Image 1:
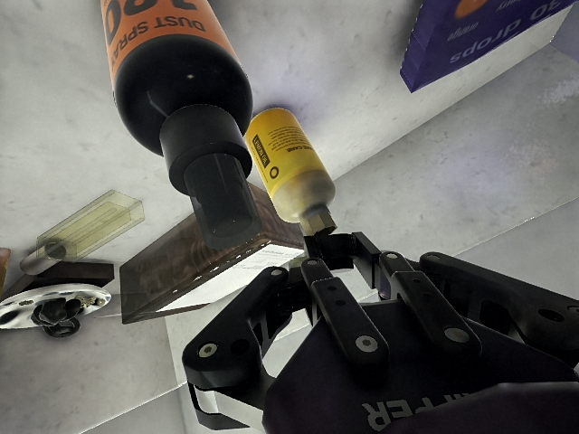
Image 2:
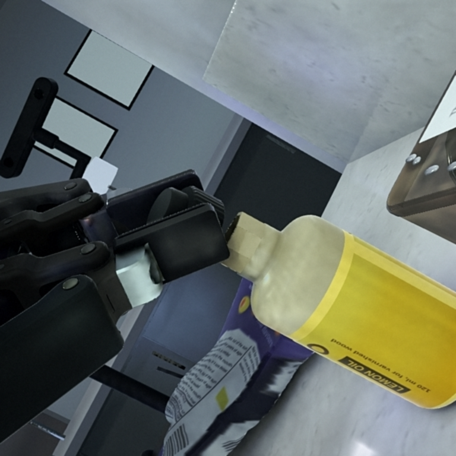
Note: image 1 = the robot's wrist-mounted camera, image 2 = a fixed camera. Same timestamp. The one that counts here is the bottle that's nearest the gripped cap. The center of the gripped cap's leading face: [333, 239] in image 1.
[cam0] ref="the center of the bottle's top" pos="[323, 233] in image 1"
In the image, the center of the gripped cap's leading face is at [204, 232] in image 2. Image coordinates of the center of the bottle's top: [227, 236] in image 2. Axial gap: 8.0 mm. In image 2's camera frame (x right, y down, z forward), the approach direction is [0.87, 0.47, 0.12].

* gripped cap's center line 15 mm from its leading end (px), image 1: [337, 262]
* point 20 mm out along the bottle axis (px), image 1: [337, 259]
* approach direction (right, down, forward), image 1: [-0.39, -0.83, 0.40]
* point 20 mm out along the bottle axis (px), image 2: [181, 210]
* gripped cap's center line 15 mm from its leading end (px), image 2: [171, 215]
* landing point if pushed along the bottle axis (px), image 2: [222, 242]
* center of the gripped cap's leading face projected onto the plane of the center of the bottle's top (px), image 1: [328, 229]

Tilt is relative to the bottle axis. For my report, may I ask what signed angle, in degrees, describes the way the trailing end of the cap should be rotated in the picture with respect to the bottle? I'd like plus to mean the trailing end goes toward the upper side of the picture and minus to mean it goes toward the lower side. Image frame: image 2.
+2°

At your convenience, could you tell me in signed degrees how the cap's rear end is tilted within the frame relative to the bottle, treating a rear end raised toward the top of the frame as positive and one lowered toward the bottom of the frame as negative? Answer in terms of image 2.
-2°

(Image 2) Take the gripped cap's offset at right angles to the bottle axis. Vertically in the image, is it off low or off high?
Low

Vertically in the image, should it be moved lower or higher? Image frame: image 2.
Higher

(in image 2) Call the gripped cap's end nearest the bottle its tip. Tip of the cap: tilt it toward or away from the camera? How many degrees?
Toward, 18°

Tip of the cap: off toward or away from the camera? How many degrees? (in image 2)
Away, 18°

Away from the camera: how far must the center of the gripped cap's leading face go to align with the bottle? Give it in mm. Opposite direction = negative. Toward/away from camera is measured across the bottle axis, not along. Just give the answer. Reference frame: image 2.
-4

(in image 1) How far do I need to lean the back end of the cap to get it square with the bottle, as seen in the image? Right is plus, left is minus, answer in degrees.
18°
